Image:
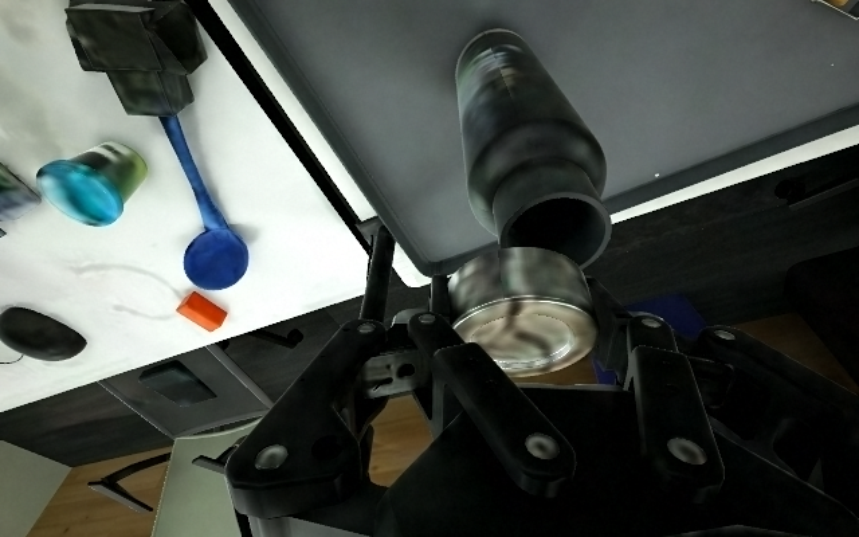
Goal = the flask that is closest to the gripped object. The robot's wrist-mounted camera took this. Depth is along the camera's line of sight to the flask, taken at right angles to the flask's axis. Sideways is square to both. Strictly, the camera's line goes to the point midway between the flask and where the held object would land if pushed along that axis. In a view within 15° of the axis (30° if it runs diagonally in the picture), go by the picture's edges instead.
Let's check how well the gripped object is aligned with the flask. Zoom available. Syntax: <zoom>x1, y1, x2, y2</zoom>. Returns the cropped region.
<zoom>340, 120, 740, 520</zoom>
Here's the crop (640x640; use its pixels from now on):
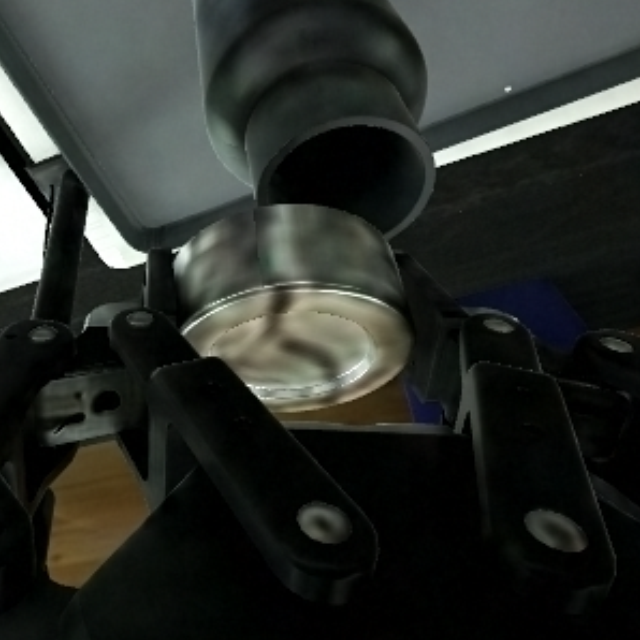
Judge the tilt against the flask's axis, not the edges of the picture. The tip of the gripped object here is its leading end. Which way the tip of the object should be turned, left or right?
It should be turned to the left.
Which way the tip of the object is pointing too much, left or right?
It points too much to the right.
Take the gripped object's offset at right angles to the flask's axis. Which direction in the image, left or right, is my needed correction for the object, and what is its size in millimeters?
Right, 22 mm
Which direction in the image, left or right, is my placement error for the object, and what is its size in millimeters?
Left, 22 mm
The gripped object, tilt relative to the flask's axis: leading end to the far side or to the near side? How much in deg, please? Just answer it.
near side, 6°
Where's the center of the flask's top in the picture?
(344, 192)
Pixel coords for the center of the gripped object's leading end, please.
(278, 279)
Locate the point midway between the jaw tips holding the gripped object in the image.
(270, 276)
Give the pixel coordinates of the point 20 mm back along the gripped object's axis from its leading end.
(288, 346)
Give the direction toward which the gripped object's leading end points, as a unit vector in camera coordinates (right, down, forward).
[0.03, -0.75, 0.66]
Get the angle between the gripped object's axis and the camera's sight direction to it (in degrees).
53°
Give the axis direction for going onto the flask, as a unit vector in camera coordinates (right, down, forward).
[0.02, -0.66, 0.75]
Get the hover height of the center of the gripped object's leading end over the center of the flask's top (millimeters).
24 mm
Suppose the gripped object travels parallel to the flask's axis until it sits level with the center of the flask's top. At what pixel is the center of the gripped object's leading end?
(266, 218)
